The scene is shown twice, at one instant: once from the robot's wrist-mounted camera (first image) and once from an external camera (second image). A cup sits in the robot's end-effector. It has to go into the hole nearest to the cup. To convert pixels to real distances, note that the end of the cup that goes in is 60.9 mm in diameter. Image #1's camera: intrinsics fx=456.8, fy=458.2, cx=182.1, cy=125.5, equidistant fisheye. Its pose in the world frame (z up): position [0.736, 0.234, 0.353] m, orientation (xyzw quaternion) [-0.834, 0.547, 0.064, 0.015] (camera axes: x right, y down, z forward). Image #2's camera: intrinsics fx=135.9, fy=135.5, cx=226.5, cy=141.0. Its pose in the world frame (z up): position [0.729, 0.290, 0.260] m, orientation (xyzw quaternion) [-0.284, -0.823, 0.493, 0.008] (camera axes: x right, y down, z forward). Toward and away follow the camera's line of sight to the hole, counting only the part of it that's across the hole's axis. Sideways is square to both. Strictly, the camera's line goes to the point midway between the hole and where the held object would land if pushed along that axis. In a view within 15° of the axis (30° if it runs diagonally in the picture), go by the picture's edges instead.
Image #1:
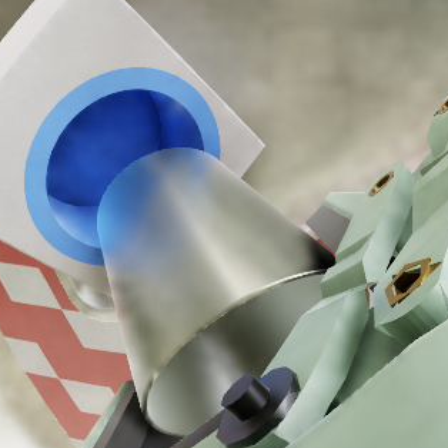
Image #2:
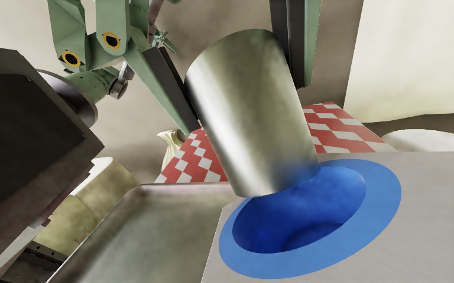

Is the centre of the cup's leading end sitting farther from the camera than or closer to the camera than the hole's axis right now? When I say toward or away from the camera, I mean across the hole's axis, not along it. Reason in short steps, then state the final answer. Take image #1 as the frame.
Image #1: leading end at (167, 211), hole at (130, 174)
Image #2: leading end at (273, 178), hole at (286, 198)
Let g be the gap along the axis, d the offset away from image #1's camera, and s the offset downward in image #1
s ≈ 0.5 mm
In image #1 it looks 19.5 mm out along the axis: 0.55 g + 0.84 d = 19.5
In image #2 it looks 13.4 mm out along the axis: 0.92 g + 0.39 d = 13.4
Solving: g = 6.5 mm, d = 18.9 mm
=> Farther
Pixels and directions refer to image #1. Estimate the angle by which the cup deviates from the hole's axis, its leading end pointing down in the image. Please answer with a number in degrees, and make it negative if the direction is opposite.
-10
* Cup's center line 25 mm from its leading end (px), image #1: (193, 253)
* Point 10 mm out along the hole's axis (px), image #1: (142, 185)
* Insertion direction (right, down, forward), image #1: [-0.49, -0.29, 0.82]
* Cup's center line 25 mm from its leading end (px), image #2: (259, 142)
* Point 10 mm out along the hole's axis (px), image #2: (275, 180)
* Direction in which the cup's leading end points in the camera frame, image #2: [0.36, 0.93, -0.10]
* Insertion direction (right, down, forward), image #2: [0.51, 0.85, -0.12]
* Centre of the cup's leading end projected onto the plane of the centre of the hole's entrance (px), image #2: (279, 186)
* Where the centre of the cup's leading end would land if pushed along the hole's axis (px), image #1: (159, 204)
